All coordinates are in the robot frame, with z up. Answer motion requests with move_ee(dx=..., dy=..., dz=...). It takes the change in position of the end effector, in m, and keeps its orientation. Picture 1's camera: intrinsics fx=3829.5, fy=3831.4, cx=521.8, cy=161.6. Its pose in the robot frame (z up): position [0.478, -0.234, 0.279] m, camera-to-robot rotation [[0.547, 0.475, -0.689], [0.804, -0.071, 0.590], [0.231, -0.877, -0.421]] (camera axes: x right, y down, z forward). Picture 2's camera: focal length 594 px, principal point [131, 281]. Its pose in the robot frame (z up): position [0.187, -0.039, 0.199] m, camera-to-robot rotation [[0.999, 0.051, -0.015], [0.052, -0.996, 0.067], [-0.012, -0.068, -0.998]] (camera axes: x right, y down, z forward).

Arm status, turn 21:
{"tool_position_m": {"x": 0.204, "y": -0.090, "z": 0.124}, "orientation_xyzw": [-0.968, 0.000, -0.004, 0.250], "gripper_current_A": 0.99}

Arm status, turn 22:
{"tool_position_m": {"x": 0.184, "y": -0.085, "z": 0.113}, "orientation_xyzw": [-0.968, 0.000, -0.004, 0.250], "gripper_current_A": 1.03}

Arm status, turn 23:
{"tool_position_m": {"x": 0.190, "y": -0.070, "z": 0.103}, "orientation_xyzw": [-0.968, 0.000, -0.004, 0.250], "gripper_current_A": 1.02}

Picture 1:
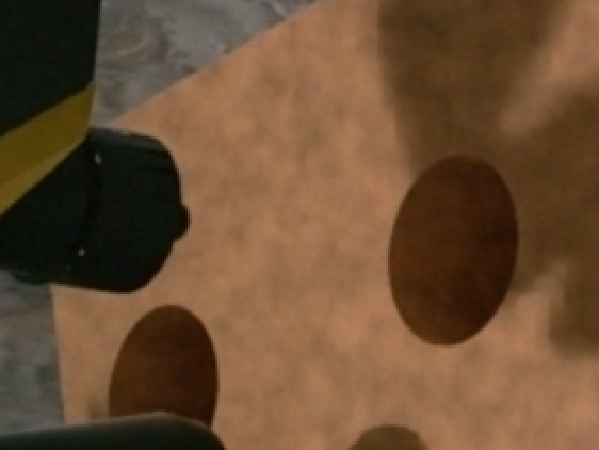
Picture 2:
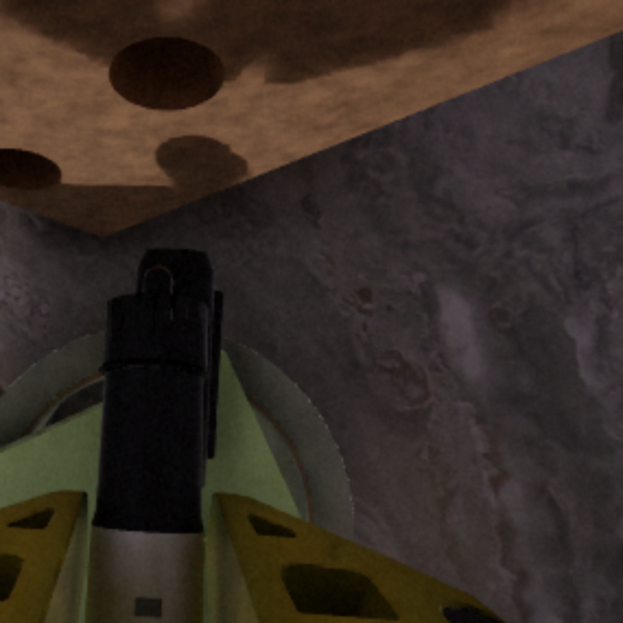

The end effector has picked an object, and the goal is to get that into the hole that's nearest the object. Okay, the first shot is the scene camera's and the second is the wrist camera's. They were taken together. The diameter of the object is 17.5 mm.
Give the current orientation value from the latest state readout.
[-0.968, 0.000, -0.004, 0.250]
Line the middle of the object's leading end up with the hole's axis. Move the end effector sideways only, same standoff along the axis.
move_ee(dx=0.000, dy=0.000, dz=0.002)
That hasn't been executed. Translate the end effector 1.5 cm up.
move_ee(dx=0.000, dy=0.000, dz=0.015)
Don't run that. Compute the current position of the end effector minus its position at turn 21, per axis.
{"x": -0.014, "y": 0.020, "z": -0.021}
